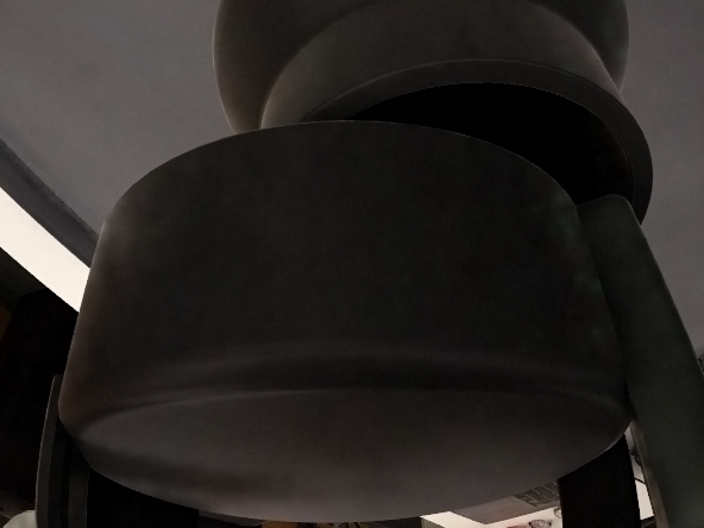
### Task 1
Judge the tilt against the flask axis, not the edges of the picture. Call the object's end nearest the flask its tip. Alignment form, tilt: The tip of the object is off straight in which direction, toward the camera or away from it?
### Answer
The tip is off straight by 5° toward the camera.

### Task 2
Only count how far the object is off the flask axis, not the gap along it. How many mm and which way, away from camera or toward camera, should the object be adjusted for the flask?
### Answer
3 mm toward the camera.

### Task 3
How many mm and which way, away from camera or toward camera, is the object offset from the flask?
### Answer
3 mm away from the camera.

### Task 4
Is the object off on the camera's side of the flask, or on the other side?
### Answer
the other side

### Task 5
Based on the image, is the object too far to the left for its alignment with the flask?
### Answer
Yes

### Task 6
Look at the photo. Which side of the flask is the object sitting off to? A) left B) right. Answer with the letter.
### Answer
A

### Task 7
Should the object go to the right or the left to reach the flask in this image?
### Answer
The right
